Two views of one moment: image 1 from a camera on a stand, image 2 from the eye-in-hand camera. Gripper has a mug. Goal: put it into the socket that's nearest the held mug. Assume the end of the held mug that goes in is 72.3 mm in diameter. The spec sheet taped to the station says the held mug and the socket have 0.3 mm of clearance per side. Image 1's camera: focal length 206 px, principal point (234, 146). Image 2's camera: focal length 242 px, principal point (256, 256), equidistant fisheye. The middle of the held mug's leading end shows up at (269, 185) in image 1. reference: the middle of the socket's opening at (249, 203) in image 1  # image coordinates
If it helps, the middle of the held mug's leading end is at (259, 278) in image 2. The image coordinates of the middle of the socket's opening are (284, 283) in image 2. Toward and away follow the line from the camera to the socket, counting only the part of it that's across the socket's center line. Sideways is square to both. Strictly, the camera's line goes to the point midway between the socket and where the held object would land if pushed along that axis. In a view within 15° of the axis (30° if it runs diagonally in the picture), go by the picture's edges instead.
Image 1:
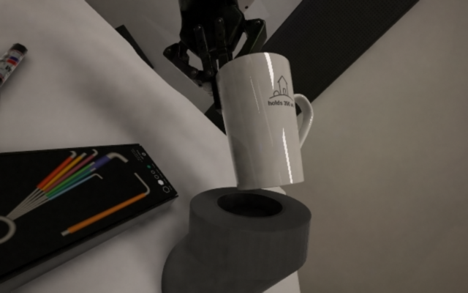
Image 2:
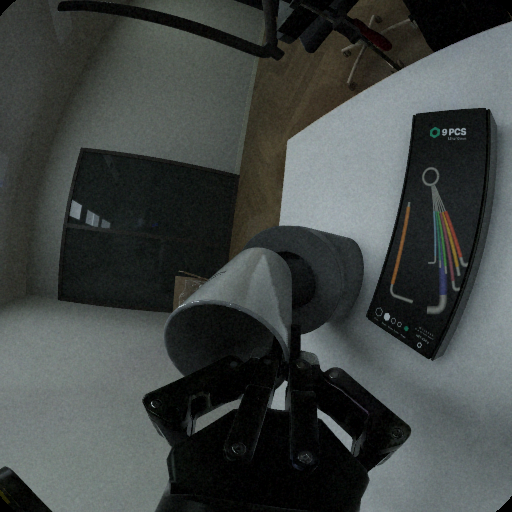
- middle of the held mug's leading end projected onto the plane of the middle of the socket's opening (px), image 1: (268, 207)

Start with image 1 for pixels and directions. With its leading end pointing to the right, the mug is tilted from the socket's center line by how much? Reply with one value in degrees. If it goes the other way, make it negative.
+13

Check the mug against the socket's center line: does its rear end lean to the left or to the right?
left
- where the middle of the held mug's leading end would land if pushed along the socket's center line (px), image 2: (267, 274)

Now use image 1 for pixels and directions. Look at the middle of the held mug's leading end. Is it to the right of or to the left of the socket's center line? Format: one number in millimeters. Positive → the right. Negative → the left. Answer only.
+21

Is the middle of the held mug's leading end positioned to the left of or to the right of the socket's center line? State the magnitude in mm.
right, 21 mm
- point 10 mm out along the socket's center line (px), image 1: (250, 194)

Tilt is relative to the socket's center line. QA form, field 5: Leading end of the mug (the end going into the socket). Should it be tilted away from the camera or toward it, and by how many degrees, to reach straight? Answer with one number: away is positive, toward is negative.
12°

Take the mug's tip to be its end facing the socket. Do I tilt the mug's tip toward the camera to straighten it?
No.
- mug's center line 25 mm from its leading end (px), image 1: (266, 161)
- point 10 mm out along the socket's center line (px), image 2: (281, 285)
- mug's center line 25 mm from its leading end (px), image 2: (254, 288)

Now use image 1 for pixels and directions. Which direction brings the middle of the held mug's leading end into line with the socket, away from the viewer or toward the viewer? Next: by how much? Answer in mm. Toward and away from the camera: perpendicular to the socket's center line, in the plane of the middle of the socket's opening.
away, 8 mm
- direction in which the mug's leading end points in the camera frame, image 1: [0.14, 0.98, -0.15]

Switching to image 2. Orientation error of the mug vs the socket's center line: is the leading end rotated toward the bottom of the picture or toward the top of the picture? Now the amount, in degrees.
up, 17°

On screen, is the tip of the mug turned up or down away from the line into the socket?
up
